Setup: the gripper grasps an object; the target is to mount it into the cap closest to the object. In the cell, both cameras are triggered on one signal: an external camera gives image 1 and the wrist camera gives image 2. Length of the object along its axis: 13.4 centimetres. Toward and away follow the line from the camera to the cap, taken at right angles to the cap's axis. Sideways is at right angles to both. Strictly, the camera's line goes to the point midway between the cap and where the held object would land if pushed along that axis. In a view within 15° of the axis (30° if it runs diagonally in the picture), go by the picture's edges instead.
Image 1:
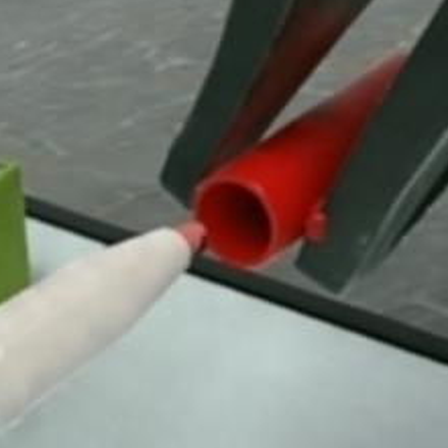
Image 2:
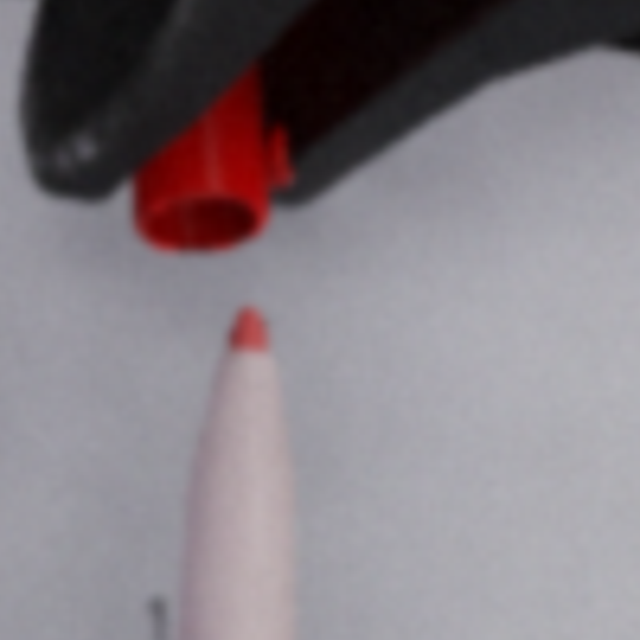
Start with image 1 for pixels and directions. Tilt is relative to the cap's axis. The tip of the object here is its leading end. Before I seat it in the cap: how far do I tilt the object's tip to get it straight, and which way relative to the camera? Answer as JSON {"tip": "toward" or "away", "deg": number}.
{"tip": "away", "deg": 7}
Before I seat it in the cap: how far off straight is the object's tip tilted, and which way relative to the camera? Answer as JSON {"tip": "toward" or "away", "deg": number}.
{"tip": "toward", "deg": 7}
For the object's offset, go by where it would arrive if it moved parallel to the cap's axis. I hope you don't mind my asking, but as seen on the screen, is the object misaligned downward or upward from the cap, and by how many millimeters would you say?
Upward, 1.1 mm
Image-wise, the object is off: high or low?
High
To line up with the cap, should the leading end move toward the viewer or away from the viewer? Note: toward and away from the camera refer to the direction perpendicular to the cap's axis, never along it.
away
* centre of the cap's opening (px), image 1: (234, 221)
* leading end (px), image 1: (202, 230)
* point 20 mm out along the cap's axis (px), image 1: (121, 301)
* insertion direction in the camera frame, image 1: [0.59, -0.28, 0.76]
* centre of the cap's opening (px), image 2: (202, 223)
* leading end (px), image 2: (250, 309)
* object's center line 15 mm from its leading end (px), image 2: (242, 489)
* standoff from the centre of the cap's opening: 10.2 mm
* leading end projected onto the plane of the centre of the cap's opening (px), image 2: (241, 198)
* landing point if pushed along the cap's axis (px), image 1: (258, 191)
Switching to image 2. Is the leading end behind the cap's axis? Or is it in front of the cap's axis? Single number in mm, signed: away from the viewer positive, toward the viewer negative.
-3.8
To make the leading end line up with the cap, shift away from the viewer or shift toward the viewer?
away
